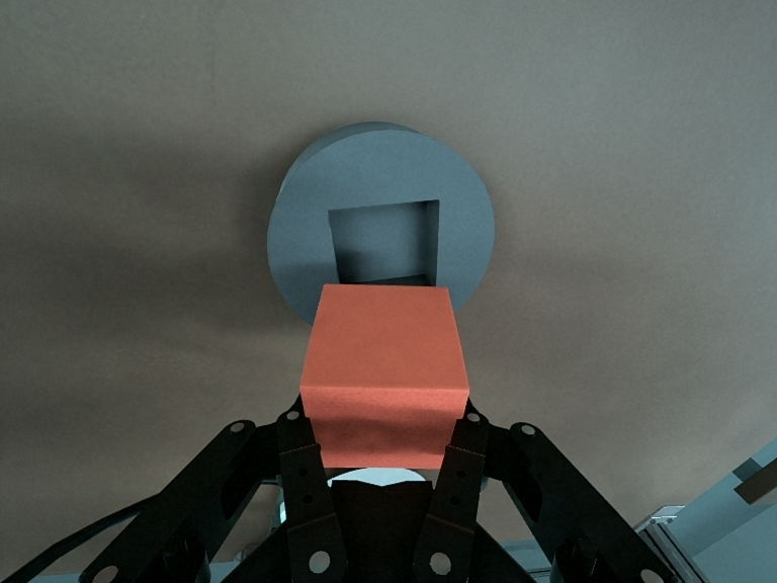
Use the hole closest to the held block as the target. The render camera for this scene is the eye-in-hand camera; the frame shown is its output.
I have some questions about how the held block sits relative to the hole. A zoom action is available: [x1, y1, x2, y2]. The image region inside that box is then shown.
[160, 153, 590, 583]
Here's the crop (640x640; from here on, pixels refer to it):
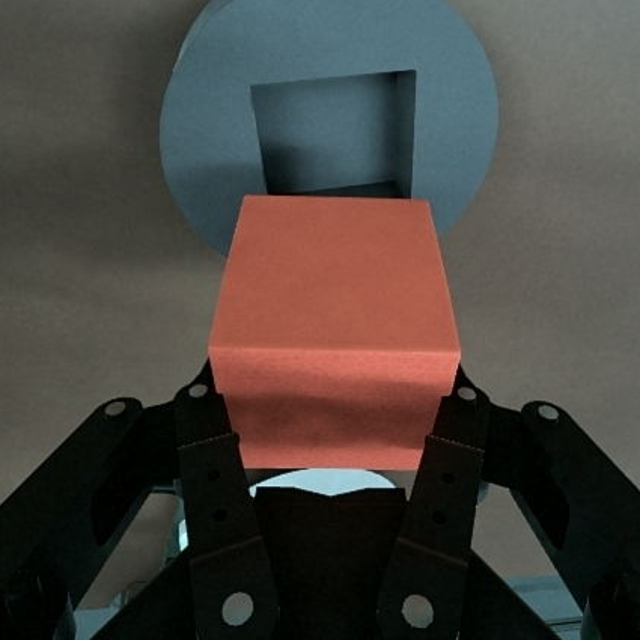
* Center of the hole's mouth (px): (338, 153)
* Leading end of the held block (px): (334, 262)
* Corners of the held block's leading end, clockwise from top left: (244, 193), (429, 198), (408, 317), (258, 314)
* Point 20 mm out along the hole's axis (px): (347, 177)
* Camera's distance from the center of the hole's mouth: 19.5 cm
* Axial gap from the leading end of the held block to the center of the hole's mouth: 32.3 mm
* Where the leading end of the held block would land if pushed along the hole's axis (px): (321, 214)
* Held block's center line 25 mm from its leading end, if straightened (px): (347, 309)
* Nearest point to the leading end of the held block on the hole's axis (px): (354, 194)
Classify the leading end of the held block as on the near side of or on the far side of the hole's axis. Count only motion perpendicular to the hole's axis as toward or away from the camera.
Far side
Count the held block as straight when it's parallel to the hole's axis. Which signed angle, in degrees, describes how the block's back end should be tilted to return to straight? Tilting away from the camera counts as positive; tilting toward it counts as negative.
-3°
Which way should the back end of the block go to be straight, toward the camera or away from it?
Toward the camera, by 3°.
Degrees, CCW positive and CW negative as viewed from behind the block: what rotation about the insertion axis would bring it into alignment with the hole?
3°
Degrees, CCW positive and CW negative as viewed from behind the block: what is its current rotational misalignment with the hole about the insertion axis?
-3°
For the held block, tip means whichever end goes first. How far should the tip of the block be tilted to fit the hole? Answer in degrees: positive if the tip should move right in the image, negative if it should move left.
-12°
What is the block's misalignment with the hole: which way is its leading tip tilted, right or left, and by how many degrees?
Right, 12 degrees
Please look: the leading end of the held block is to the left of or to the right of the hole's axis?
Left
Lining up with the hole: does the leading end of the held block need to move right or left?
Right
